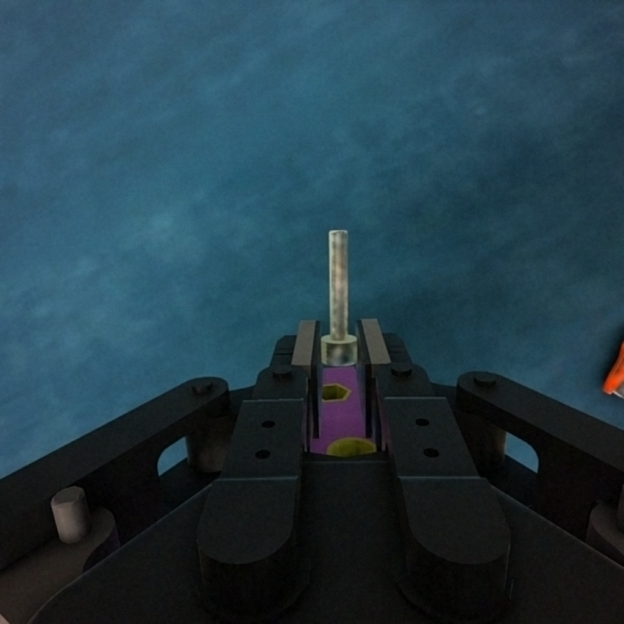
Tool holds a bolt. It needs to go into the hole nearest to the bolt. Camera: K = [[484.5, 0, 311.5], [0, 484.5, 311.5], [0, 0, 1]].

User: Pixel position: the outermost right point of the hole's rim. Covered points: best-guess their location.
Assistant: [374, 452]
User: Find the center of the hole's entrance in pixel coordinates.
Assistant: [353, 452]
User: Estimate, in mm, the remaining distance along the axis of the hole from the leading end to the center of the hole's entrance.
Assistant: 30.8 mm
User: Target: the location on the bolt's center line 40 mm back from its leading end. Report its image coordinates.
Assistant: [338, 236]
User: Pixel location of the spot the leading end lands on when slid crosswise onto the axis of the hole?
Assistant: [353, 367]
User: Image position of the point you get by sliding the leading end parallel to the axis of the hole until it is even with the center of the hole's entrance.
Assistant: [339, 443]
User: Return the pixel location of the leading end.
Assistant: [339, 361]
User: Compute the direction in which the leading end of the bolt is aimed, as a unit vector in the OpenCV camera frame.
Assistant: [0.02, 0.98, 0.20]
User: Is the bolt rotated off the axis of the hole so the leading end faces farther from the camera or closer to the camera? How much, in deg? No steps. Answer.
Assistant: closer, 6°
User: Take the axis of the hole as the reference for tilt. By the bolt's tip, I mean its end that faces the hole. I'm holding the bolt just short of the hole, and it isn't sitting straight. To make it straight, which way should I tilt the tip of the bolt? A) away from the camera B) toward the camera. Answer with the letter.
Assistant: A
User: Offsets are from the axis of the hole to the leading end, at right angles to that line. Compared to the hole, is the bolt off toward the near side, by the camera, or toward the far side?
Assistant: Toward the far side, 5.1 mm.
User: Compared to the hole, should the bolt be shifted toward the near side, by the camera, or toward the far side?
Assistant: Toward the near side, 5.1 mm.
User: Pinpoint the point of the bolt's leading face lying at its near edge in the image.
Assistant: [338, 366]
